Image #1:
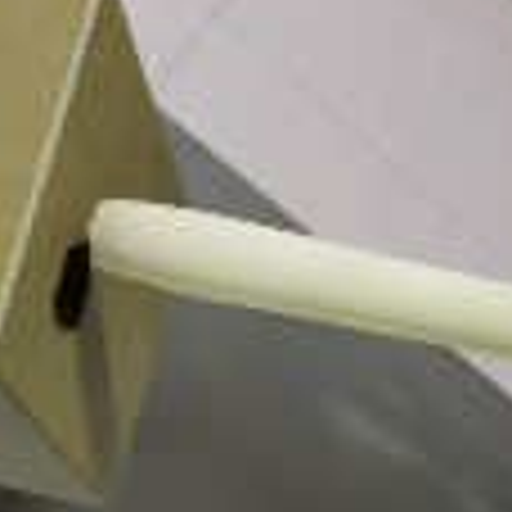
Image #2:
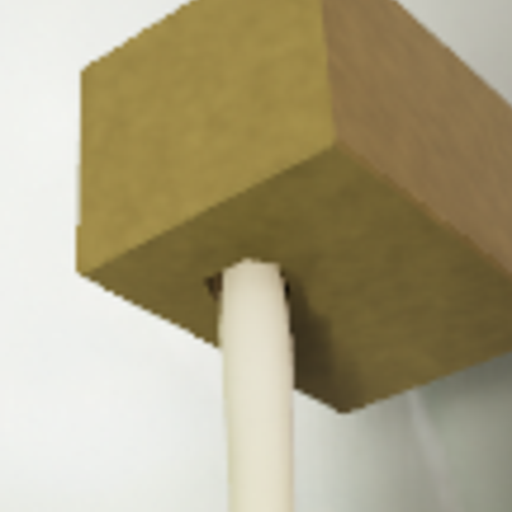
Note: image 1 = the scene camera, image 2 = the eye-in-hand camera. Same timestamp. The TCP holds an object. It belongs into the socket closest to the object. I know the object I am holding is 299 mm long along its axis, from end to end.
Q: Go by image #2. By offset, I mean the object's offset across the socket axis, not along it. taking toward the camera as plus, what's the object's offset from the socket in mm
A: +5.5 mm
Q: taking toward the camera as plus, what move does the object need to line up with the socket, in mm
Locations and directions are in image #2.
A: -5.5 mm
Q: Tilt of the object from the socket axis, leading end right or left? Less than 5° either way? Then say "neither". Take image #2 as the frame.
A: neither
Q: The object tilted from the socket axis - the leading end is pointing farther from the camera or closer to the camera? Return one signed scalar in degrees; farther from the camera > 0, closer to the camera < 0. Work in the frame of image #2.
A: 0.6
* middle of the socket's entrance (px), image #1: (72, 290)
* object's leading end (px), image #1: (87, 229)
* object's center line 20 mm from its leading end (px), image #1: (336, 284)
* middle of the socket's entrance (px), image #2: (247, 286)
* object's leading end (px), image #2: (252, 265)
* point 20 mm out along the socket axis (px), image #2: (256, 464)
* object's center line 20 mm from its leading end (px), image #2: (260, 448)
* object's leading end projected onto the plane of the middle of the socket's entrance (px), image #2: (252, 257)
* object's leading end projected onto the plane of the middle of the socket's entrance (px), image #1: (75, 226)
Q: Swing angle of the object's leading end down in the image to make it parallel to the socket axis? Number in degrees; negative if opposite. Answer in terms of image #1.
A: -0.2
